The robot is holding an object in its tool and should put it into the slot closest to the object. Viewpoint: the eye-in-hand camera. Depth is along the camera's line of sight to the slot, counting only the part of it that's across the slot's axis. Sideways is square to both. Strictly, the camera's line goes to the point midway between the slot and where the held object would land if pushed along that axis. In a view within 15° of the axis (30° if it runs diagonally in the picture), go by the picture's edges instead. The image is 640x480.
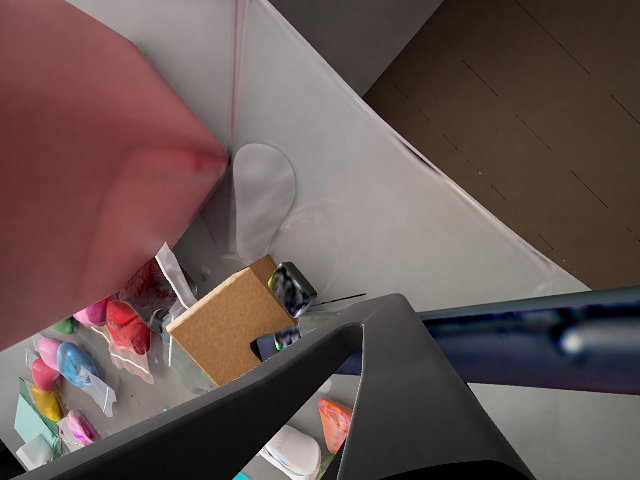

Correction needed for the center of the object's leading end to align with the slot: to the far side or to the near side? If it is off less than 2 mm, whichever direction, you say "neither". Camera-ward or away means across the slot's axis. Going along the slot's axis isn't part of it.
neither

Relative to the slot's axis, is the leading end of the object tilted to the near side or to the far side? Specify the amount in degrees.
6° to the near side

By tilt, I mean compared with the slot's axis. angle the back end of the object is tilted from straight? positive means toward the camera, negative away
-6°
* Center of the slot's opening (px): (264, 352)
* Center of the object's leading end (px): (265, 351)
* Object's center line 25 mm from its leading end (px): (299, 351)
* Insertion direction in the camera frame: [-0.54, 0.23, 0.81]
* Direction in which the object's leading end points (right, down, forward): [-0.66, 0.31, 0.68]
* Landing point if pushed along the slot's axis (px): (263, 350)
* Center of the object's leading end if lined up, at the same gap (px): (265, 353)
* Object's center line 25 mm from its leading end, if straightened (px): (290, 361)
